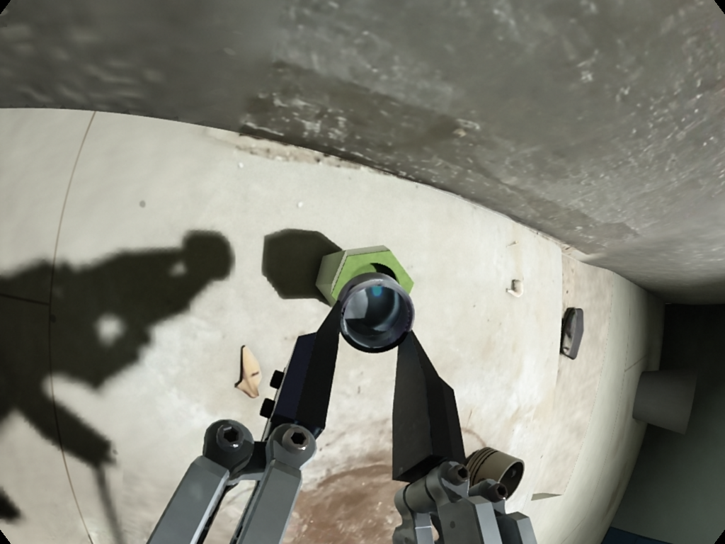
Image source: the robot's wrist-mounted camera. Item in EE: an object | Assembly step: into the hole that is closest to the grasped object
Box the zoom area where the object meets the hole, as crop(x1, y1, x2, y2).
crop(290, 200, 430, 340)
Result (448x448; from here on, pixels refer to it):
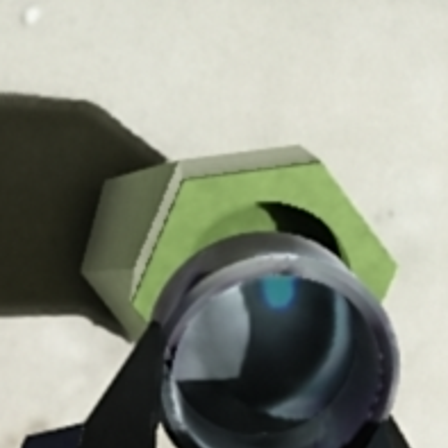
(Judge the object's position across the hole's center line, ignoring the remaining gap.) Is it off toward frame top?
Yes
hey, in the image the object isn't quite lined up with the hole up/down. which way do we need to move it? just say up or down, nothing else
down
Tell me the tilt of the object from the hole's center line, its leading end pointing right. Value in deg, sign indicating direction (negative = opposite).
-1.6
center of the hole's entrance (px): (266, 286)
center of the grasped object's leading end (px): (259, 339)
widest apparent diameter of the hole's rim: 174 px
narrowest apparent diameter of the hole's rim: 165 px
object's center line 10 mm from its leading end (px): (269, 363)
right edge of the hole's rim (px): (352, 284)
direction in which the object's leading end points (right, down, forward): [-0.10, -0.18, 0.98]
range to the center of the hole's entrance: 17.3 cm
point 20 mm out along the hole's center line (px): (279, 317)
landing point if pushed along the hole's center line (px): (235, 266)
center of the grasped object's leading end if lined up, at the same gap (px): (299, 365)
